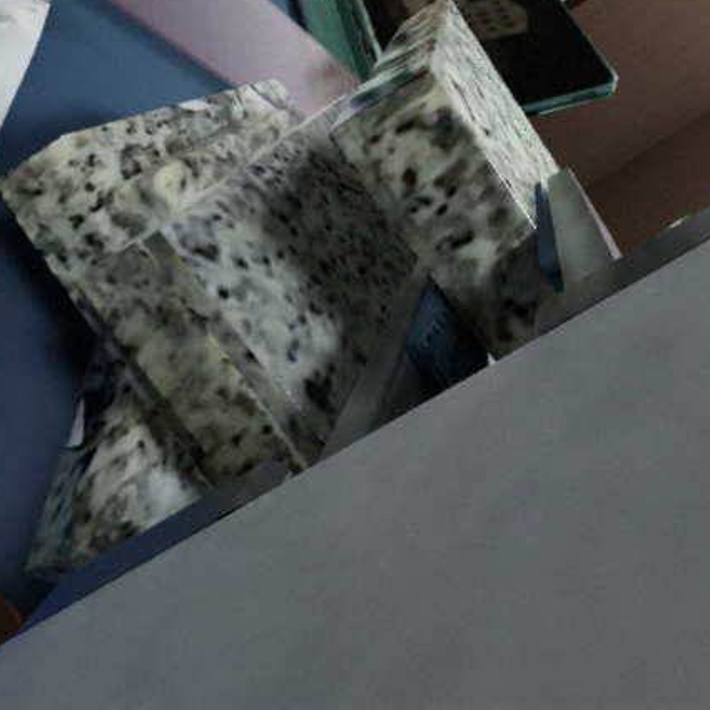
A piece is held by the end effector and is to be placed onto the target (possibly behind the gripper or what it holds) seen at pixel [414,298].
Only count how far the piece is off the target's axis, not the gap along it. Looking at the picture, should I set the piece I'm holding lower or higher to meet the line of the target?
lower

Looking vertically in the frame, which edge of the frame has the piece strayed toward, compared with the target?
The top edge

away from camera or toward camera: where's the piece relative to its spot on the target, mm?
away from camera, 5.3 mm

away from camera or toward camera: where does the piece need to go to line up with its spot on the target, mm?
toward camera, 5.3 mm

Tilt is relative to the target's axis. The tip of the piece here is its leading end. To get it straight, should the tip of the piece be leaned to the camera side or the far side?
Lean it 3.6° to the far side.

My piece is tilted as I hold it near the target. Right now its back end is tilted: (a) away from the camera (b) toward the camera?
a
